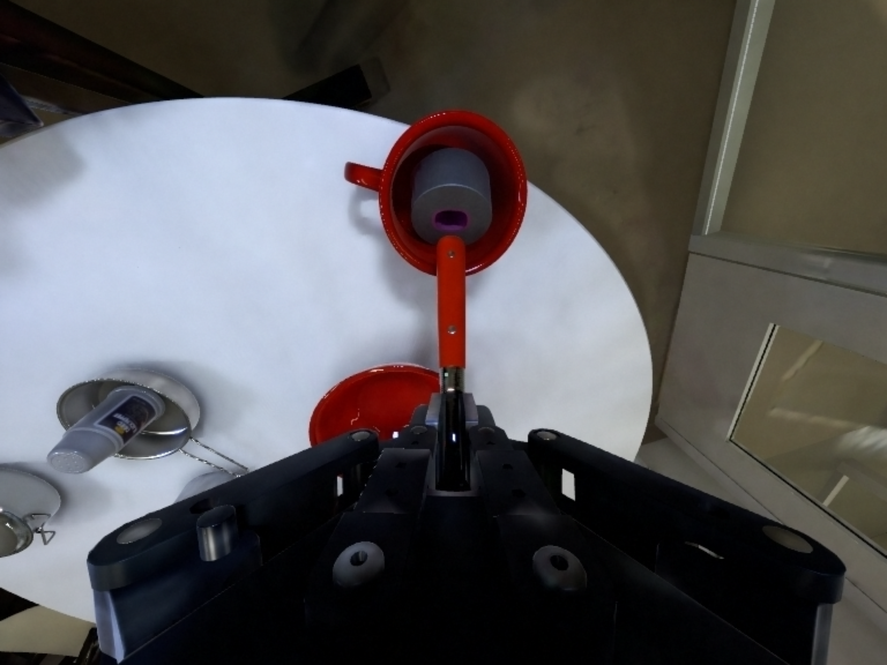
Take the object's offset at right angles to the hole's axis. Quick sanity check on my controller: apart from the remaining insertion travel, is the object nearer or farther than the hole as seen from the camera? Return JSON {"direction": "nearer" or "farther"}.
{"direction": "farther"}

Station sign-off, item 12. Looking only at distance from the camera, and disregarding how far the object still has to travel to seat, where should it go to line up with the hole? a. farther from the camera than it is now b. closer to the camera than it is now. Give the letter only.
b
